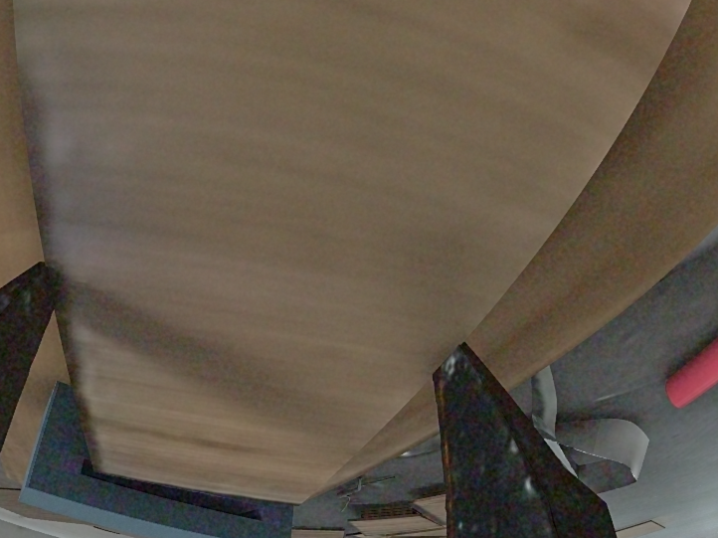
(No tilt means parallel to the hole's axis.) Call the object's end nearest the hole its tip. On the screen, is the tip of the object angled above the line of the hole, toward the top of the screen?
No

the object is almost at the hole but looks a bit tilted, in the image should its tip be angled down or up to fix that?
its tip should be angled up.

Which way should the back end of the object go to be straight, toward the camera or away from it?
Away from the camera, by 14°.
